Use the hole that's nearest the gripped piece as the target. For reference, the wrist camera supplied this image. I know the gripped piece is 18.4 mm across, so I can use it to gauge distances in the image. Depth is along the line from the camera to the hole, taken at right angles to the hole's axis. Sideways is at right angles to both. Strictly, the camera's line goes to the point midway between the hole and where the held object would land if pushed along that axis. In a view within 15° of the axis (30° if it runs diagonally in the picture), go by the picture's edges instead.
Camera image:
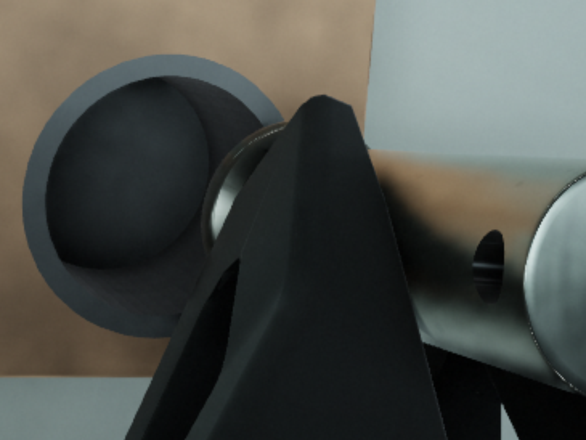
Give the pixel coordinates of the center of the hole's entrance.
(167,195)
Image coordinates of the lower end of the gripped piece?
(296,219)
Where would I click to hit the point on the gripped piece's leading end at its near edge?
(208,180)
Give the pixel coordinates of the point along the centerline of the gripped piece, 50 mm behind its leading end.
(531,263)
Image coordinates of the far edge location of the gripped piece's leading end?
(381,257)
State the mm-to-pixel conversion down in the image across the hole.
11.3
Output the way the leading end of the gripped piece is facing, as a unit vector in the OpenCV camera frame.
[-0.40, 0.12, 0.91]
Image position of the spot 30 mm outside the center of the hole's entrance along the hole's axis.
(257,239)
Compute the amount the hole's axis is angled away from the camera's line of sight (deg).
14°
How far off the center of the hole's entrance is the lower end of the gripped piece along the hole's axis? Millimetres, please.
Can't tell exactly from nearly end-on: about 0 to 13 mm. A look from the side would settle it.
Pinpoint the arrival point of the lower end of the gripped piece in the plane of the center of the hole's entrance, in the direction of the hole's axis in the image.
(292,217)
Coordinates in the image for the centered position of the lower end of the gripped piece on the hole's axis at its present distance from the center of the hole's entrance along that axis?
(170,196)
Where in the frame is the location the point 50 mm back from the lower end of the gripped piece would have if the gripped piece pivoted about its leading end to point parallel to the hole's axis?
(530,316)
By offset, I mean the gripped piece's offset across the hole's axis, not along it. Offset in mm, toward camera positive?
-11.8 mm
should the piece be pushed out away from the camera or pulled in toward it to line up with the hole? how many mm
pulled in toward the camera, 11.8 mm
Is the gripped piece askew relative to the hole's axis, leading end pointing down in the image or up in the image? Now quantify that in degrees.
Down, 3°
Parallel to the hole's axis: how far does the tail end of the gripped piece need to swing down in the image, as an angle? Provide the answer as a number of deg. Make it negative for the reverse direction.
3
